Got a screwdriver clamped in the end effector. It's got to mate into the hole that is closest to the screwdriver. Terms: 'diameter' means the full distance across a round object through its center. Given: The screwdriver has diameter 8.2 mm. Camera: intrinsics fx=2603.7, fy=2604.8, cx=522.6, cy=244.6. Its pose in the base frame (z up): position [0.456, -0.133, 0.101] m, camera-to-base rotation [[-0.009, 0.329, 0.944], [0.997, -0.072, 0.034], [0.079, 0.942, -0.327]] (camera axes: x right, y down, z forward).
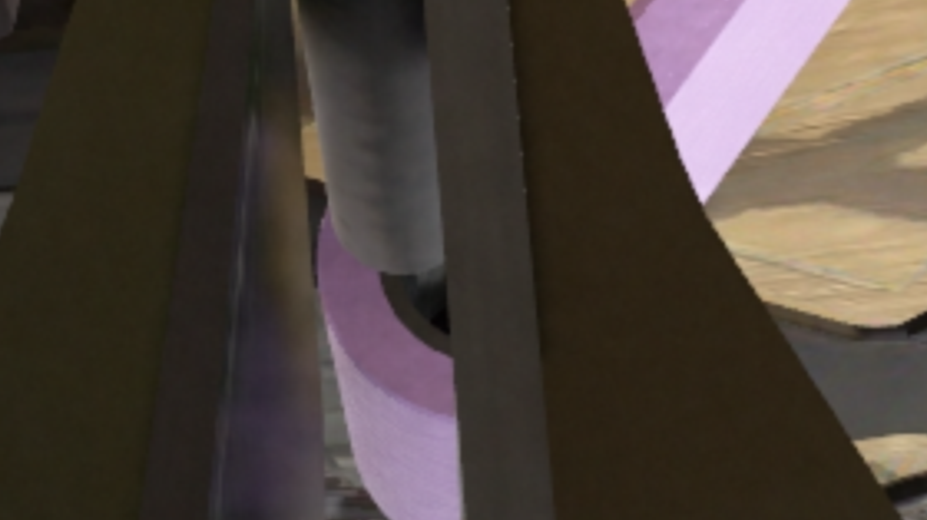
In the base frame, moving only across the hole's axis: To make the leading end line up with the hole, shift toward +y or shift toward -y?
+y
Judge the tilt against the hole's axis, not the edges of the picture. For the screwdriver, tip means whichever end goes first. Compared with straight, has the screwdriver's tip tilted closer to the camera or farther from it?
Closer to the camera.
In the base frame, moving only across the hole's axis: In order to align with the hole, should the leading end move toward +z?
No
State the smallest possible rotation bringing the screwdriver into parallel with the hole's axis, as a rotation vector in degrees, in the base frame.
[0, 3, 0]
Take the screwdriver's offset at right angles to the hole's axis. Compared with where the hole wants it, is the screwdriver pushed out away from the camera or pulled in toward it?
Pulled in
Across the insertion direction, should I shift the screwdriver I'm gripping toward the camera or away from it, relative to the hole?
I should shift it away from the camera.
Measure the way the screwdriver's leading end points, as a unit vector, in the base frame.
[1.00, 0.01, 0.05]
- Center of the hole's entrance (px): [492, 255]
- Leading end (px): [404, 213]
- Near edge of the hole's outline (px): [497, 345]
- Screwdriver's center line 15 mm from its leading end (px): [391, 100]
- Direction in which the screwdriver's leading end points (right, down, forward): [0.00, 0.37, 0.93]
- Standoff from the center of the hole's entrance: 18.2 mm
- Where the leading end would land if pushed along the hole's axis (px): [414, 312]
